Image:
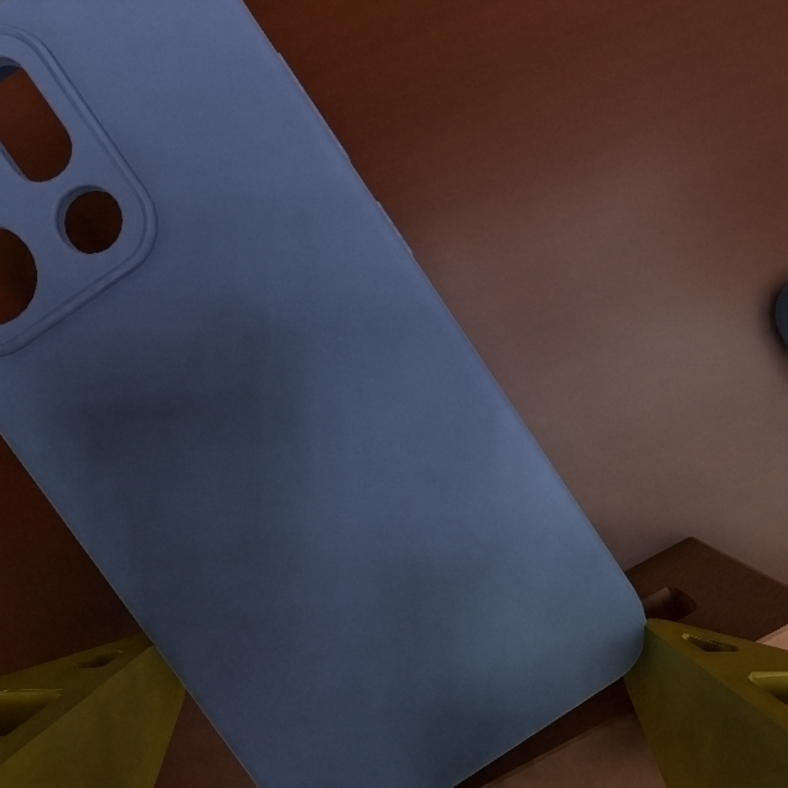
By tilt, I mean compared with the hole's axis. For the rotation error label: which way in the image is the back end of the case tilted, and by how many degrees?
Left, 6°
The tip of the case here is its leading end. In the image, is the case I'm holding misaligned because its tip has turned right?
Yes
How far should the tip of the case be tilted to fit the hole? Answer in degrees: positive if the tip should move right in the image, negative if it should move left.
-6°
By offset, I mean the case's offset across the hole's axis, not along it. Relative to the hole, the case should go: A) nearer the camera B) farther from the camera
B
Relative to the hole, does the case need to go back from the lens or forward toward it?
Back from the lens, 24 mm.
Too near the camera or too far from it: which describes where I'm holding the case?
Too near the camera.
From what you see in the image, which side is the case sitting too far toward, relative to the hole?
The left
